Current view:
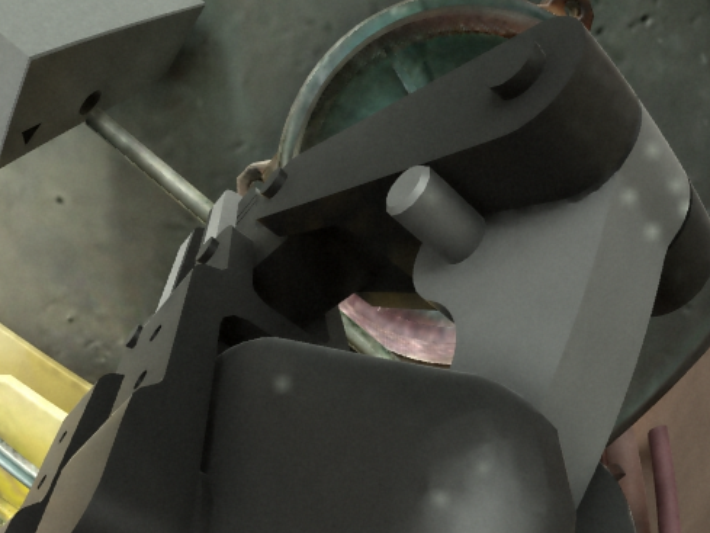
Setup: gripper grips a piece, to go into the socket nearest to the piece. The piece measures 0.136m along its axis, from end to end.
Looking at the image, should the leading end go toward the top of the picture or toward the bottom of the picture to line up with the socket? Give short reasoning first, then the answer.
Leading end at [92, 116], socket at [90, 102]
Gap along the axis ≈ 1.3 mm
Pushed straight in, it lands at [88, 113]
Its miss has a component of 9.1 px toward the bottom of the picture
Scale that way ≈ 3.74 px/mm
Offset = 9.1 / 3.74 = 2.4 mm
Answer: Up
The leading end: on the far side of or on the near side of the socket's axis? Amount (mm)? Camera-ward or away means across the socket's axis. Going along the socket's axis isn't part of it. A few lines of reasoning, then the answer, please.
Leading end at [92, 116], socket at [90, 102]
Gap along the axis ≈ 1.3 mm
Pushed straight in, it lands at [88, 113]
Its miss has a component of 5.4 px to the far side
Scale that way ≈ 1.28 px/mm
Offset = 5.4 / 1.28 = 4.2 mm
Answer: Far side, 4.2 mm
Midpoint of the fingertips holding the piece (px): [236, 250]
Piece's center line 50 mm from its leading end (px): [234, 235]
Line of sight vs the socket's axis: 69 degrees
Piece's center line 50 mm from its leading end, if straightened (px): [234, 236]
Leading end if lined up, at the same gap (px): [93, 105]
